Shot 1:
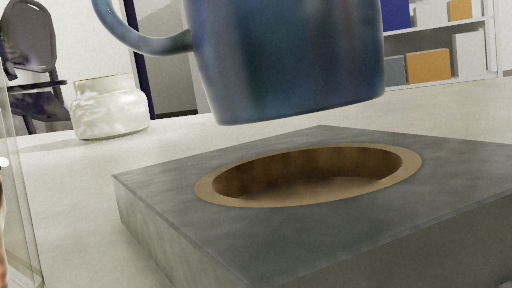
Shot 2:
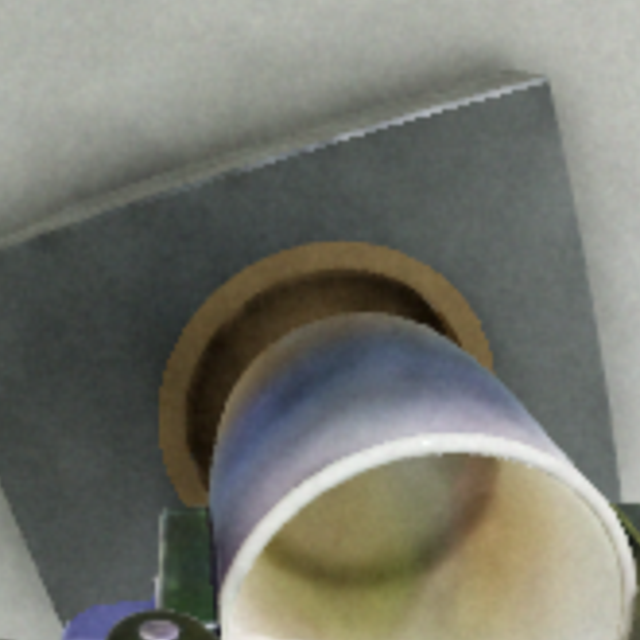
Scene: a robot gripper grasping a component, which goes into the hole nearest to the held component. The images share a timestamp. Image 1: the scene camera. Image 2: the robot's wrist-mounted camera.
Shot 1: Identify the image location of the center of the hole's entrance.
(304, 169)
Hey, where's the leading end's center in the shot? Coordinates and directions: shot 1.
(299, 110)
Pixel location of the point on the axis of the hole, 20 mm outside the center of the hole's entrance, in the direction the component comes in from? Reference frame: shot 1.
(296, 108)
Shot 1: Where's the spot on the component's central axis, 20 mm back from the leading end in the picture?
(288, 48)
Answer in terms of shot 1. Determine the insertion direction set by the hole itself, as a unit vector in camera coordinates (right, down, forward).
[0.15, 0.97, 0.18]
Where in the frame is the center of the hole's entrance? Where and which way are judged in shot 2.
(332, 414)
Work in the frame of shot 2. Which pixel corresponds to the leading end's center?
(356, 446)
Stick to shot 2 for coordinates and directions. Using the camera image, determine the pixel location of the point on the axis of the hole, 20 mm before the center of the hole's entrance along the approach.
(356, 452)
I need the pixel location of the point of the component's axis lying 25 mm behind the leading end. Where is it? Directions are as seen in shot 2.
(380, 505)
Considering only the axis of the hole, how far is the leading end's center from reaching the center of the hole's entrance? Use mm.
19.2 mm
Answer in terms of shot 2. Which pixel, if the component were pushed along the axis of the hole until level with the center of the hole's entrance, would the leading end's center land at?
(334, 410)
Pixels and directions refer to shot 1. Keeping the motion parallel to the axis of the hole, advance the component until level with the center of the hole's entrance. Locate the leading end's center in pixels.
(307, 168)
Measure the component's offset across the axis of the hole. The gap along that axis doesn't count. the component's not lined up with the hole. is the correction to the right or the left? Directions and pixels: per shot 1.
to the left
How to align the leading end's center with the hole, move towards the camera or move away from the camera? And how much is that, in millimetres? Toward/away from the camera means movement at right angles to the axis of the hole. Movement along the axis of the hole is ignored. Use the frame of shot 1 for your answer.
0.1 mm away
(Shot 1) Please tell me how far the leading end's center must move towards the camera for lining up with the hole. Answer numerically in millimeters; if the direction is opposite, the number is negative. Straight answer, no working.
-0.1
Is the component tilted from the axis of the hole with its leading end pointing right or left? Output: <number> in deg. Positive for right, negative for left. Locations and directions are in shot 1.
2.4
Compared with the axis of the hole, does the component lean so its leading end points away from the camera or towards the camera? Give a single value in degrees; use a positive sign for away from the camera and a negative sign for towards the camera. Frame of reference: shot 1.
-4.4
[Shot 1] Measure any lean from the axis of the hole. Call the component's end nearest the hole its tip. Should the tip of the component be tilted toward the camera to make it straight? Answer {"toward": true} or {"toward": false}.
{"toward": false}
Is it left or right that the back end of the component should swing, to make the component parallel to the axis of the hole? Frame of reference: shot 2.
right
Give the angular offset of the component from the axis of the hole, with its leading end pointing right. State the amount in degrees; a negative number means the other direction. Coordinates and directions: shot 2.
4.9
